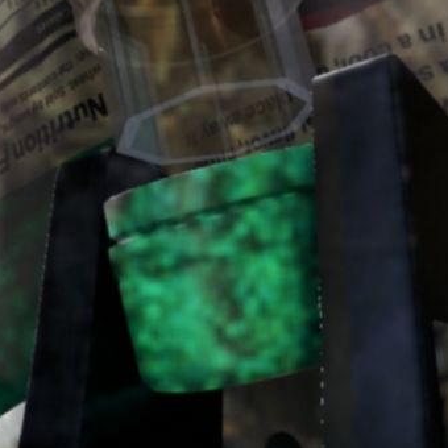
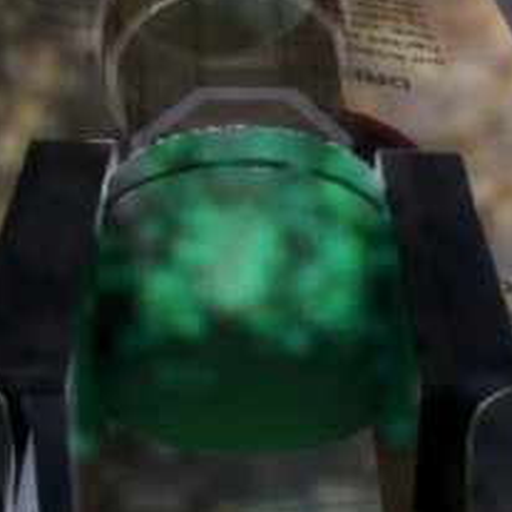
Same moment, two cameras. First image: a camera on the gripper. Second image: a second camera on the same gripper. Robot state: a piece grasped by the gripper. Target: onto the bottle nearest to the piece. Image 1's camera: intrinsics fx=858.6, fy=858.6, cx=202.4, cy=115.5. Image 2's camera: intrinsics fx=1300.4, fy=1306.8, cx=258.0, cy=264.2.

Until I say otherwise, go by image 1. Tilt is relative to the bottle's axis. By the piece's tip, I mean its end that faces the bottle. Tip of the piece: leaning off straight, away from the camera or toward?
Toward
